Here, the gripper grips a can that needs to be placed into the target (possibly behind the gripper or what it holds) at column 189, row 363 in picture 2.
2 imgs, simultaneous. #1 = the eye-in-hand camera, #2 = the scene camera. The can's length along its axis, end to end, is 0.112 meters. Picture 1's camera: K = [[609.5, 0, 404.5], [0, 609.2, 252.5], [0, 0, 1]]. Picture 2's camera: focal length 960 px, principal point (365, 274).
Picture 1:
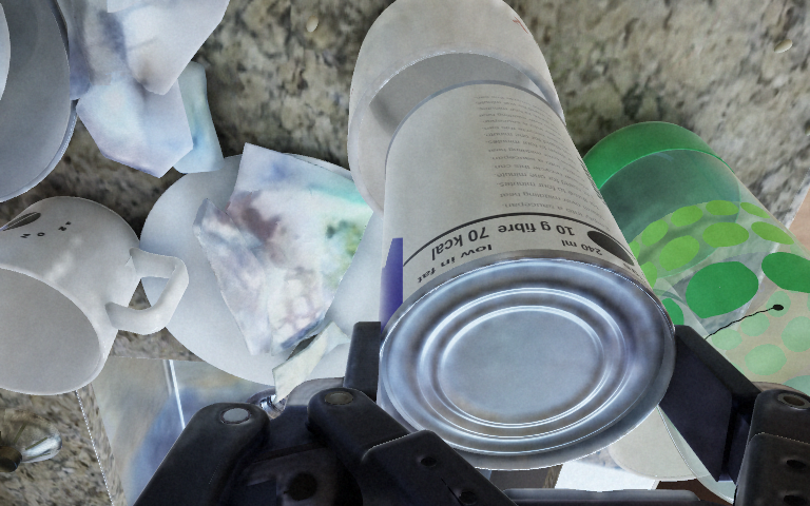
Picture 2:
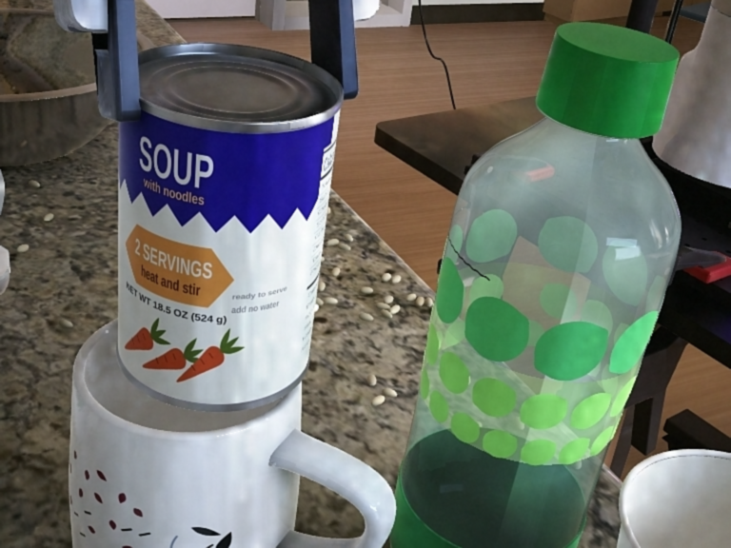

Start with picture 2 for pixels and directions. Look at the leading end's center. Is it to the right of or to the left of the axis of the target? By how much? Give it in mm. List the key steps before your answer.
Leading end at (214, 351), target at (189, 363)
Gap along the axis ≈ 6.3 mm
Pushed straight in, it lands at (214, 364)
Its miss has a component of 24.4 px right
Scale that way ≈ 2.56 px/mm
Offset = 24.4 / 2.56 = 9.5 mm
Answer: 9.5 mm right
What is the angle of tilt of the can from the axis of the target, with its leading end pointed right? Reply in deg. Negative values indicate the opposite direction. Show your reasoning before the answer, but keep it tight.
Leading end at (214, 351)
50 mm back along its center line: (222, 241)
If it were straight, that would be at (219, 240)
The difference has a component of 2.3 px right
At about 2.75 px/mm, that's 2.3 / 2.75 = 0.8 mm
Its back end leans asin(0.8 / 50) = 1° that way, so its leading end points left
Answer: -1
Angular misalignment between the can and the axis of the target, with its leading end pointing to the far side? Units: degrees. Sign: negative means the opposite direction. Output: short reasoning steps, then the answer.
Leading end at (214, 351)
50 mm back along its center line: (222, 241)
If it were straight, that would be at (219, 240)
The difference has a component of 0.3 px to the near side
At about 1.33 px/mm, that's 0.3 / 1.33 = 0.2 mm
Its back end leans asin(0.2 / 50) = 0° that way
Answer: 0
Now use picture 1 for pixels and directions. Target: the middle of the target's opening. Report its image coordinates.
(456, 154)
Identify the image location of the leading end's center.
(478, 171)
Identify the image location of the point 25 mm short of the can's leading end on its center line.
(485, 202)
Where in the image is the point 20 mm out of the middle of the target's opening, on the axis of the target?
(459, 177)
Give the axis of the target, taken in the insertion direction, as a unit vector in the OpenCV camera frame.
[0.01, -0.56, 0.83]
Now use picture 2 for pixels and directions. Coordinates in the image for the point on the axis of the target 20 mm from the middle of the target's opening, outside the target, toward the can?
(191, 321)
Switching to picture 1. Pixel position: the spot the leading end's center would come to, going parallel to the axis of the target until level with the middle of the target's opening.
(477, 164)
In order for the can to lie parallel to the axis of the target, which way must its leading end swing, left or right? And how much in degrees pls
1° right
